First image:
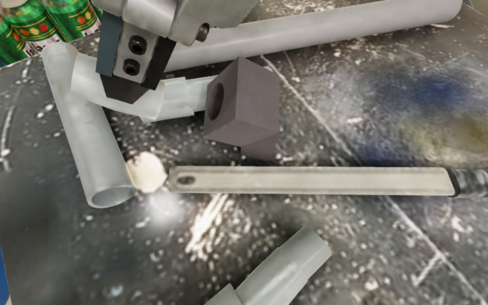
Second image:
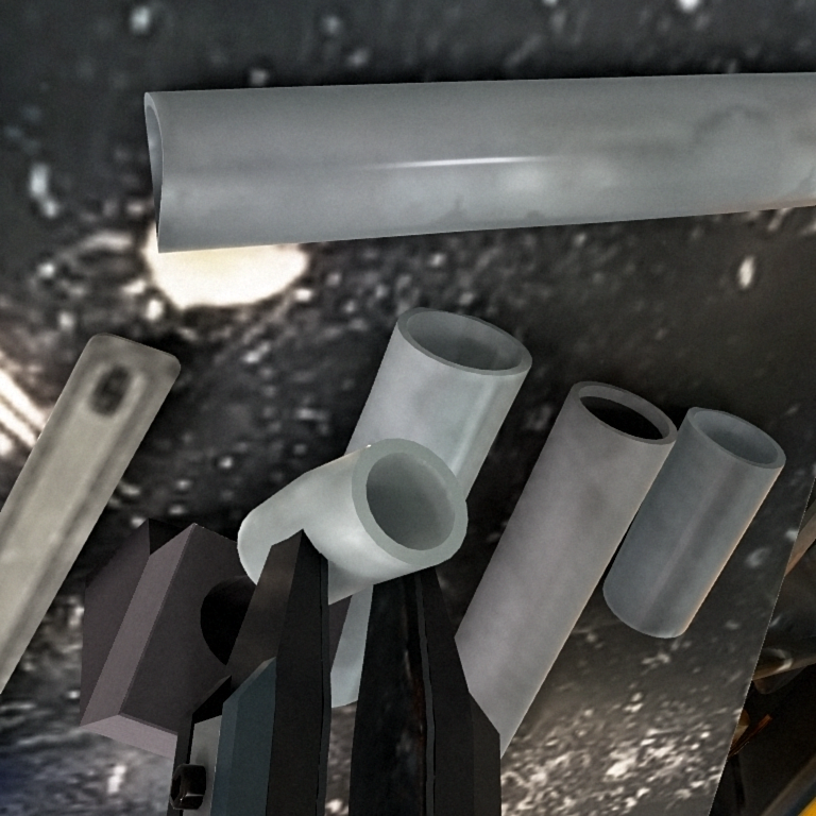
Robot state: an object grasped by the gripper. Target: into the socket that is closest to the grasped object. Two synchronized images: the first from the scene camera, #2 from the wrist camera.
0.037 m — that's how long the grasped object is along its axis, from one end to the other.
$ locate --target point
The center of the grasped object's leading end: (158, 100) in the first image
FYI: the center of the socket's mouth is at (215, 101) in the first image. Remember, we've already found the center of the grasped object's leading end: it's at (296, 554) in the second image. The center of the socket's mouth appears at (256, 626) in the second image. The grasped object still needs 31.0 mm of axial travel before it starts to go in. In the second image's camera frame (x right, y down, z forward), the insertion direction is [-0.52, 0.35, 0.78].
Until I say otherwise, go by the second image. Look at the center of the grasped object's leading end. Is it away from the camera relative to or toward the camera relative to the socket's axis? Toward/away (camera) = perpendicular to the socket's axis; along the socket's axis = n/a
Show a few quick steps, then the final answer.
The second image: leading end at (296, 554), socket at (256, 626)
The first image: leading end at (158, 100), socket at (215, 101)
Let g be the gap along the axis, d the offset away from the second image's camera, and s the offset downward in the second image
s ≈ -8.8 mm
In the second image it looks 10.2 mm out along the axis: 0.41 g + 0.91 d + 0.05 s = 10.2
In the first image it looks 28.4 mm out along the axis: 0.92 g + 0.39 d - 0.11 s = 28.4
Solving: g = 30.7 mm, d = -2.2 mm
=> toward
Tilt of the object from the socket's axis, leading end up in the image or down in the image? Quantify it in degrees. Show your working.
Leading end at (296, 554)
30 mm back along its center line: (387, 511)
If it were straight, that would be at (387, 506)
The difference has a component of 5.0 px down in the image
At about 7.1 px/mm, that's 5.0 / 7.1 = 0.7 mm
Its rear end leans asin(0.7 / 30) = 1° that way, so its leading end points up in the image
=> 1° up
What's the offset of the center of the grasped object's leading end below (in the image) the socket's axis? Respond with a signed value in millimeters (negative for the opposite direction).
-8.8
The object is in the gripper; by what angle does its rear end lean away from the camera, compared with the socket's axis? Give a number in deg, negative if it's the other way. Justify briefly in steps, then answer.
Leading end at (296, 554)
30 mm back along its center line: (387, 511)
If it were straight, that would be at (387, 506)
The difference has a component of 2.3 px toward the camera
At about 5.83 px/mm, that's 2.3 / 5.83 = 0.4 mm
Its rear end leans asin(0.4 / 30) = 1° that way, so its leading end points away from the camera
=> -1
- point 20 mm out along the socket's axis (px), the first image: (183, 90)
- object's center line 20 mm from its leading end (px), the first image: (117, 86)
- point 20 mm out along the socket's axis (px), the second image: (301, 608)
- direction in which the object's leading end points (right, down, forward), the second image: [-0.52, 0.33, 0.79]
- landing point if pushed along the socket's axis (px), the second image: (228, 590)
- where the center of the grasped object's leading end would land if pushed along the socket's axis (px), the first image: (211, 116)
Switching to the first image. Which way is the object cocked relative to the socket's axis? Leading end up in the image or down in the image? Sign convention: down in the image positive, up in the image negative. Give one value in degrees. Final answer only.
1
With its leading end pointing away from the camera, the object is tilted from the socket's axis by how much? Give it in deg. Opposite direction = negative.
1
